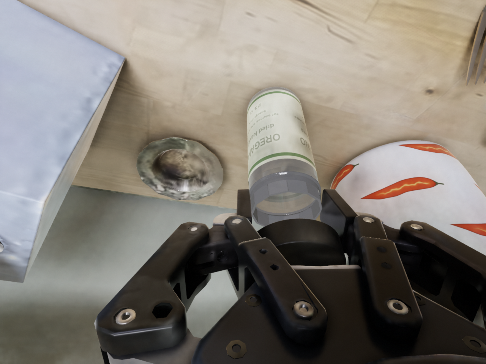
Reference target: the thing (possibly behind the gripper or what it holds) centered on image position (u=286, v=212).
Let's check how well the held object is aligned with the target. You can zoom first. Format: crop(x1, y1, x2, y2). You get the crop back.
crop(210, 150, 380, 320)
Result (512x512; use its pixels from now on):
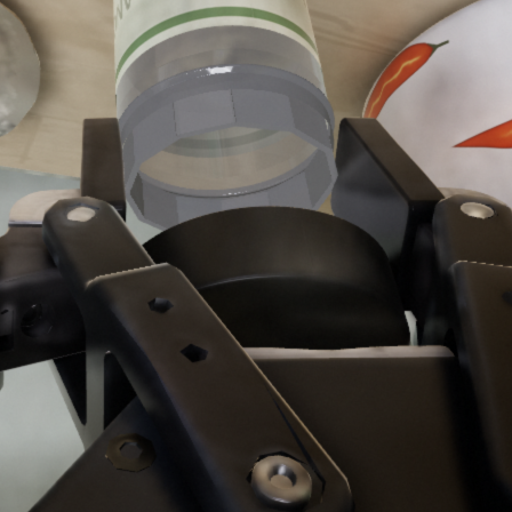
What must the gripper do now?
Swing the held object's tail end 7 degrees away from the viewer, pivoting on its leading end. Move the held object 5.9 mm away from the viewer. Then push it straight on.
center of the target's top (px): (230, 187)
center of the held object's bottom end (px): (249, 293)
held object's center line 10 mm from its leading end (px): (258, 343)
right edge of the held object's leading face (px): (391, 275)
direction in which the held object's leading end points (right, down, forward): [-0.02, -0.68, 0.73]
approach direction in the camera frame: [-0.02, -0.77, 0.63]
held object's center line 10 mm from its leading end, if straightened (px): (256, 346)
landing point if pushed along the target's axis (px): (231, 171)
